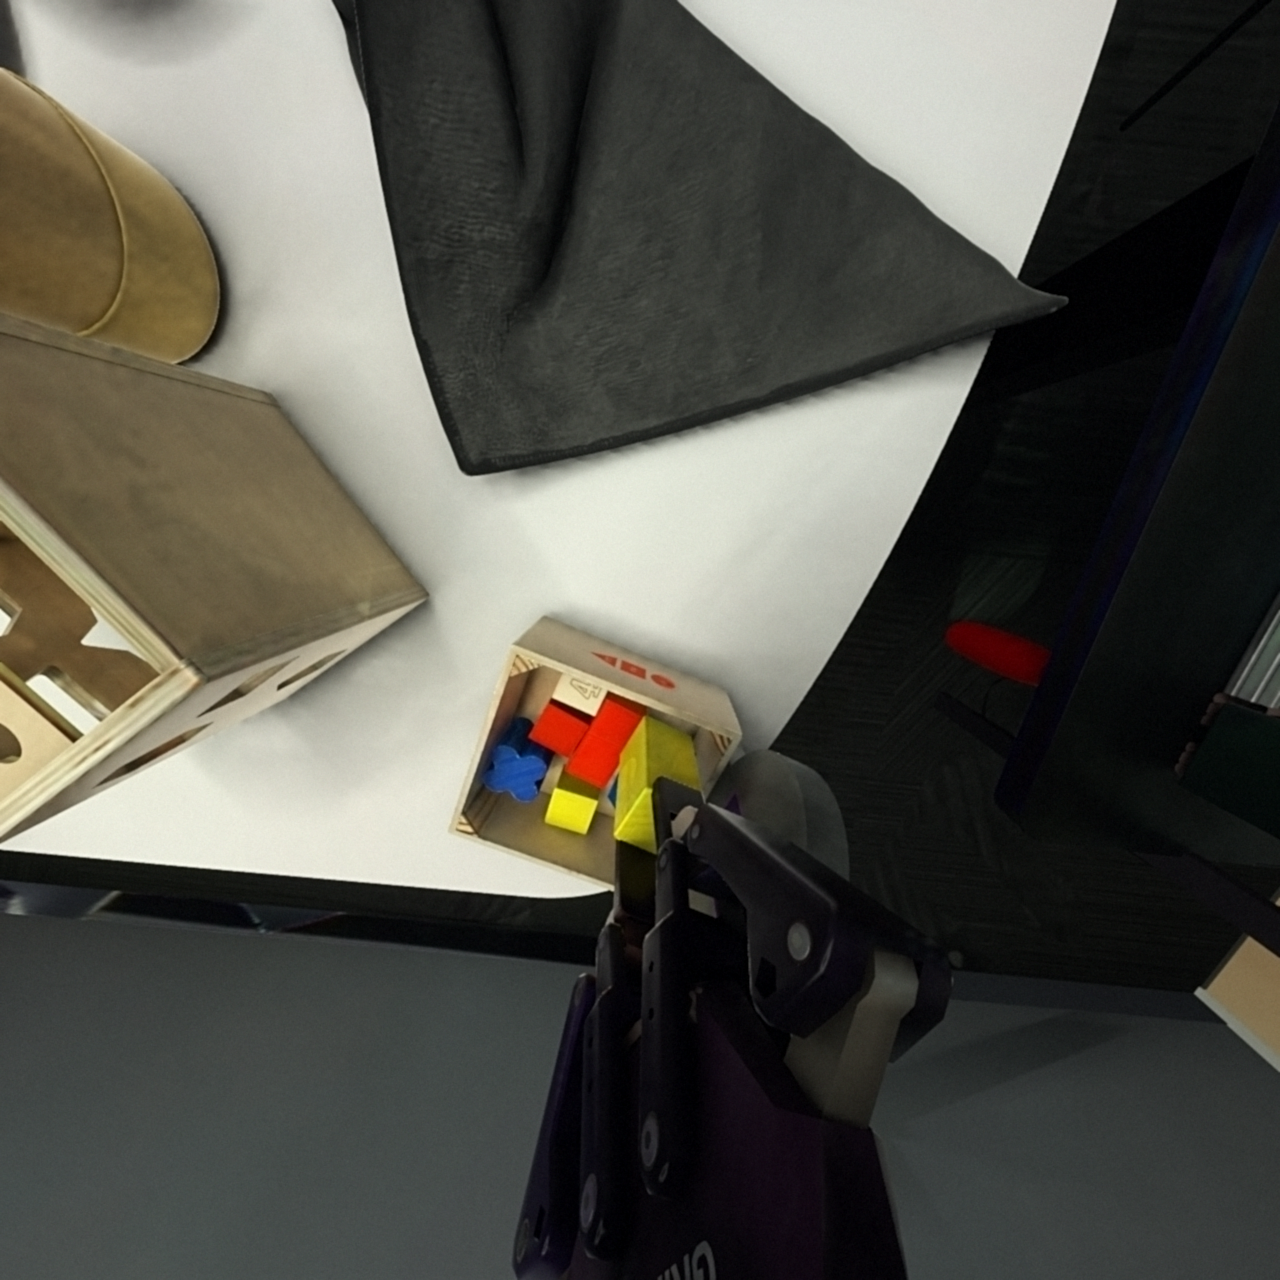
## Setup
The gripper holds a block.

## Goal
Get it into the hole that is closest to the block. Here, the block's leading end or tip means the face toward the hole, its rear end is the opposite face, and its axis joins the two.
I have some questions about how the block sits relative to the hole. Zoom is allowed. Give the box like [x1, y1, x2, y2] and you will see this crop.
[530, 640, 950, 1060]
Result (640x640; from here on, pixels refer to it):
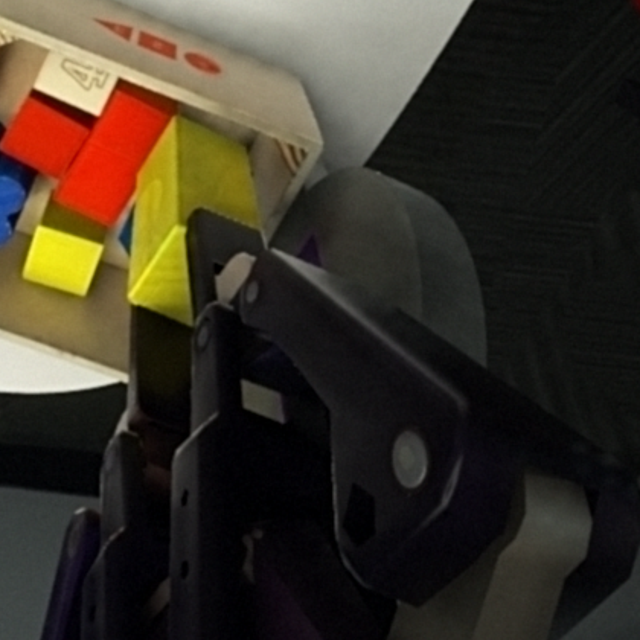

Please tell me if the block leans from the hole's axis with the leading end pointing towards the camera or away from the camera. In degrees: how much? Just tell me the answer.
4.1° away

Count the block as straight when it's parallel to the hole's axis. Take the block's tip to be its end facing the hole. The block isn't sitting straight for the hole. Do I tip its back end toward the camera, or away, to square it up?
Away

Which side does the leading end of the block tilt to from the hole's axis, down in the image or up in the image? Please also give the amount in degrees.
1.3° down

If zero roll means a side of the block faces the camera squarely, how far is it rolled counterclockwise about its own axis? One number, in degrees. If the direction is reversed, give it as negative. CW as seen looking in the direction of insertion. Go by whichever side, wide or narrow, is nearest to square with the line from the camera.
-34.3

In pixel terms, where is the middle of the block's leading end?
(234, 232)

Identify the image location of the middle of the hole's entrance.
(303, 339)

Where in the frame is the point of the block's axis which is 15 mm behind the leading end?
(192, 213)

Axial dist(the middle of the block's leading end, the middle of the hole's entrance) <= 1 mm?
no

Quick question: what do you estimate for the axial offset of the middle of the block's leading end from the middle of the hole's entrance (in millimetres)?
33

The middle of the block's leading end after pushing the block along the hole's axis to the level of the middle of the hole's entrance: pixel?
(324, 271)
